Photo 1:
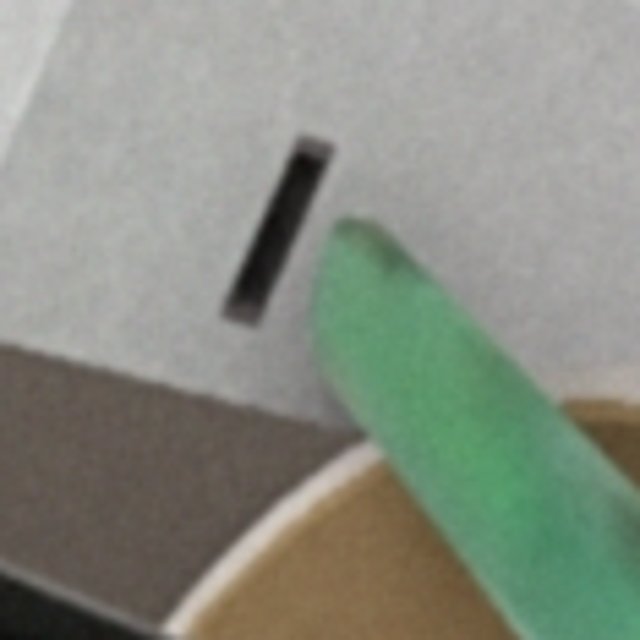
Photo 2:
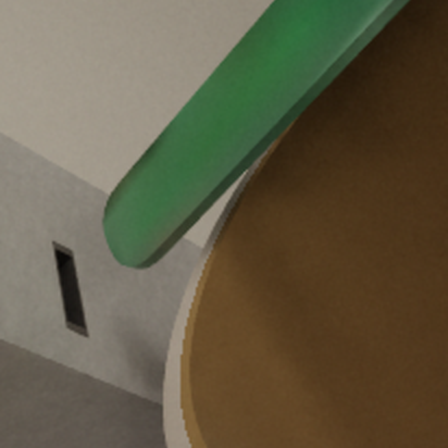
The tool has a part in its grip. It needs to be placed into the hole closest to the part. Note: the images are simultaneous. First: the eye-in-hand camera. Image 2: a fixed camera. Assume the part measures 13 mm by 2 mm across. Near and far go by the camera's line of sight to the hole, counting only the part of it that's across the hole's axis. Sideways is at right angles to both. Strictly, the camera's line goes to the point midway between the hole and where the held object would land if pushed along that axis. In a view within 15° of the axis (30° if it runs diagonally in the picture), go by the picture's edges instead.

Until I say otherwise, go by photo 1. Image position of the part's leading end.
[328, 272]
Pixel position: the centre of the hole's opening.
[278, 231]
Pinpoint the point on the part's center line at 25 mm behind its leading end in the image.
[443, 407]
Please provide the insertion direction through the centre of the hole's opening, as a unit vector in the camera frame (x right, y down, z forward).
[-0.39, -0.26, 0.88]
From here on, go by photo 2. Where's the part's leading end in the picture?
[114, 247]
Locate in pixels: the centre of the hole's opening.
[69, 287]
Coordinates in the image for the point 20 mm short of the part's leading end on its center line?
[206, 145]
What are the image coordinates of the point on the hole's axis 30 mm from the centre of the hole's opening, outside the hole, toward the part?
[220, 145]
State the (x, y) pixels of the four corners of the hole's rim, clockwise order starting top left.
[54, 248], [72, 256], [85, 329], [67, 320]
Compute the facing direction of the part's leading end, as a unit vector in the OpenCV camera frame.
[-0.57, 0.61, 0.55]
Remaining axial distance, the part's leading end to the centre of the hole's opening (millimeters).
9.2 mm
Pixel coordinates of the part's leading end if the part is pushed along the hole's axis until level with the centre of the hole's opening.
[72, 287]
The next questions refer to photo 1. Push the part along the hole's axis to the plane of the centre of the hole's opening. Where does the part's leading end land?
[283, 230]
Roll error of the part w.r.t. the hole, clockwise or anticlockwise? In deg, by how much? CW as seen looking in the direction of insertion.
anticlockwise, 13°
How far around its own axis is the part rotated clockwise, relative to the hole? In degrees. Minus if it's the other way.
-13
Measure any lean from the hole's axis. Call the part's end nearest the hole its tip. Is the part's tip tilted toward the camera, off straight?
No.
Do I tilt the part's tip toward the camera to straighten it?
Yes.
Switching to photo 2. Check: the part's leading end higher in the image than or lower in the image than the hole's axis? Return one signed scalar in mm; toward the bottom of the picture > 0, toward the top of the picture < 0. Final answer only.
0.2
